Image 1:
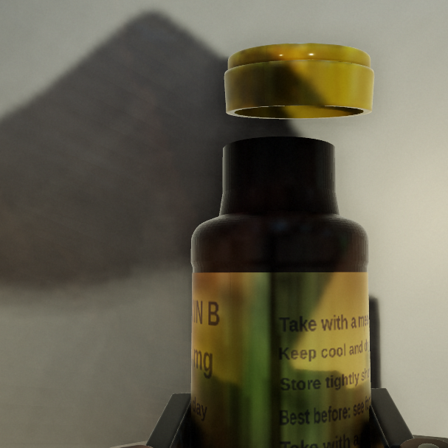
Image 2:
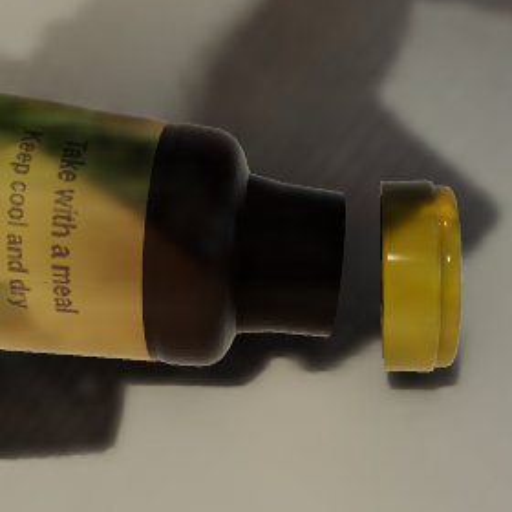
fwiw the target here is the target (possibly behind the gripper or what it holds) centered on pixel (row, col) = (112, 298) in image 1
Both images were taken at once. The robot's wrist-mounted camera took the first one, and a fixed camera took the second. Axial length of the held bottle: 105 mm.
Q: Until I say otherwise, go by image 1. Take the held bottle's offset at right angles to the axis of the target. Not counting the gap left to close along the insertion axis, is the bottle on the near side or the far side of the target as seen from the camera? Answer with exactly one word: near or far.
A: far

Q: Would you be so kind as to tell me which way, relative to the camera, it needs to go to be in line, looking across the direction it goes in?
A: Toward the camera

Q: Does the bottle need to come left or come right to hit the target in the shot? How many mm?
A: Right, 5.5 mm

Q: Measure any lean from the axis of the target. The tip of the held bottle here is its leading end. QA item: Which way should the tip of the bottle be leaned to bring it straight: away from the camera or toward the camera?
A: The tip should be leaned 11° toward the camera.

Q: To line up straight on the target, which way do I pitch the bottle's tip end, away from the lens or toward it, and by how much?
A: Toward the lens, 11°

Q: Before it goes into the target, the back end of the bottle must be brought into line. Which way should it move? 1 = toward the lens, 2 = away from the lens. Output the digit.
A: 2
